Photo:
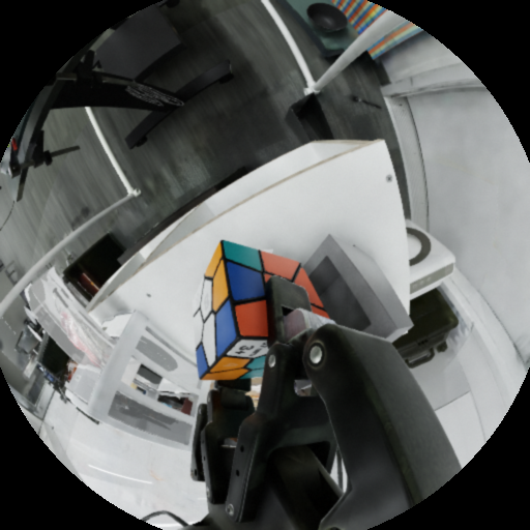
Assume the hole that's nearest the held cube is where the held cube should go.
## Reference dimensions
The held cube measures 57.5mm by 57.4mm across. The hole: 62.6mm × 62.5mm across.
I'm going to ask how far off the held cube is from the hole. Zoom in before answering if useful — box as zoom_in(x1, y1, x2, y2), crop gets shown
zoom_in(200, 160, 480, 440)
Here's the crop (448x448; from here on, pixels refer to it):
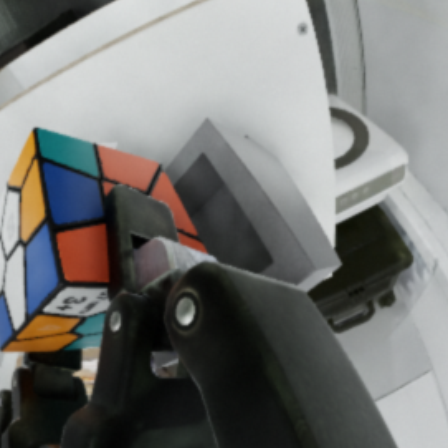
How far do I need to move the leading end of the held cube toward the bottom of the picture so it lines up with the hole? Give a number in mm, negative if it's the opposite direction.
-6.1
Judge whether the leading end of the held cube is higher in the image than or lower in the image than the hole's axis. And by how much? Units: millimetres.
Lower, 6.1 mm
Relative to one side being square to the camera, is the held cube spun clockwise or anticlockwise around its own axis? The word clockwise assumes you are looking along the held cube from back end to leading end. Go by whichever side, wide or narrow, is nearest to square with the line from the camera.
Anticlockwise
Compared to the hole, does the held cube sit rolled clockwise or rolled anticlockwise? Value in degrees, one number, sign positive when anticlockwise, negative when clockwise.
0
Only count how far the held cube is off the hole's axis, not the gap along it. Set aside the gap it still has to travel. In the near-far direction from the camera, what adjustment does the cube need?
Move it nearer the camera.
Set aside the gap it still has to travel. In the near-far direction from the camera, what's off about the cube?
It's too far from the camera.
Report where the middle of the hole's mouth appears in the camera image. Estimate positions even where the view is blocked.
(190, 244)
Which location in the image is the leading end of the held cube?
(145, 256)
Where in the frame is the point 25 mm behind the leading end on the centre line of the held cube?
(94, 253)
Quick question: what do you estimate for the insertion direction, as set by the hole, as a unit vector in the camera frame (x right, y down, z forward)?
[0.83, 0.20, 0.52]
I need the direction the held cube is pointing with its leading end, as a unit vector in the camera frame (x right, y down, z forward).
[0.83, 0.21, 0.52]
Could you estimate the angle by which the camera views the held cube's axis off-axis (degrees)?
49°
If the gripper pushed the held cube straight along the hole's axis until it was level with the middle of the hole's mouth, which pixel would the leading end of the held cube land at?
(183, 257)
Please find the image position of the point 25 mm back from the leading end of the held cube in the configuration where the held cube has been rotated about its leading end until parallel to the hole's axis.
(94, 253)
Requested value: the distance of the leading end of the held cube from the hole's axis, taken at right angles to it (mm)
7.0 mm
